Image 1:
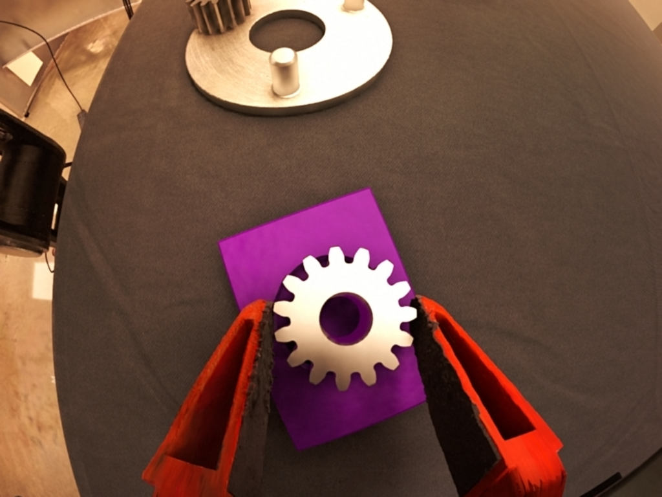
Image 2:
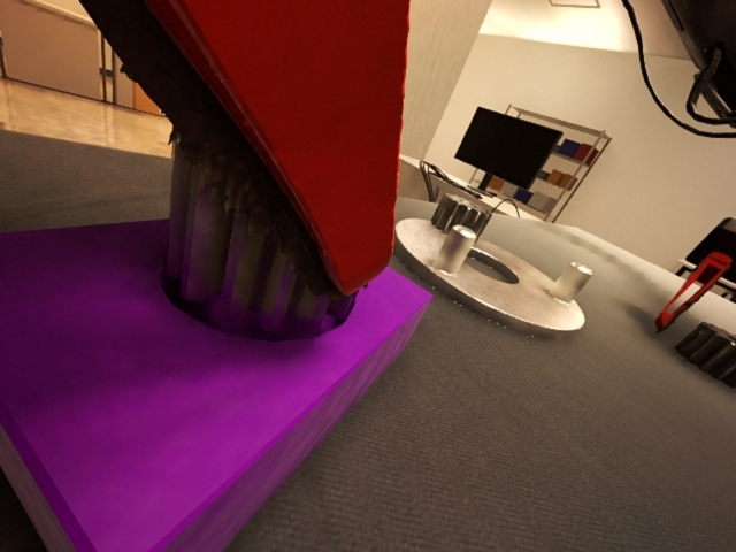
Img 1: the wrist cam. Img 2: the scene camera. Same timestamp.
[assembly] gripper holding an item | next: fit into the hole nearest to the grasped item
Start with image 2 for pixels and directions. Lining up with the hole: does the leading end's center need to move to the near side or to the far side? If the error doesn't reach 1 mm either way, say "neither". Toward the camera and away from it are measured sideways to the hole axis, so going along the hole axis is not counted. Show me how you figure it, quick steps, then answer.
Leading end at (271, 271), hole at (268, 275)
Gap along the axis ≈ 2.5 mm
Pushed straight in, it lands at (269, 280)
Its miss has a component of 4.6 px to the near side
Scale that way ≈ 2.19 px/mm
Offset = 4.6 / 2.19 = 2.1 mm
So: Far side
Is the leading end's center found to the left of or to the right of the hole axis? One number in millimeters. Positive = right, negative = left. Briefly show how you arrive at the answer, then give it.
Leading end at (271, 271), hole at (268, 275)
Gap along the axis ≈ 2.5 mm
Pushed straight in, it lands at (269, 280)
Its miss has a component of 2.4 px right
Scale that way ≈ 4.24 px/mm
Offset = 2.4 / 4.24 = 0.6 mm
So: 0.6
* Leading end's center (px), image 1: (339, 316)
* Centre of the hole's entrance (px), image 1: (333, 315)
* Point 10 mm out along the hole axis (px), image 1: (334, 315)
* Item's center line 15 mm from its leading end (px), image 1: (343, 317)
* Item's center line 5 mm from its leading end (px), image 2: (275, 254)
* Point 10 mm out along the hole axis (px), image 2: (276, 240)
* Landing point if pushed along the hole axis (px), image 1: (339, 316)
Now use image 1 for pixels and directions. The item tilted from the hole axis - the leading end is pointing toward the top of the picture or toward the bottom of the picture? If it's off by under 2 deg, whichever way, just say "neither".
neither
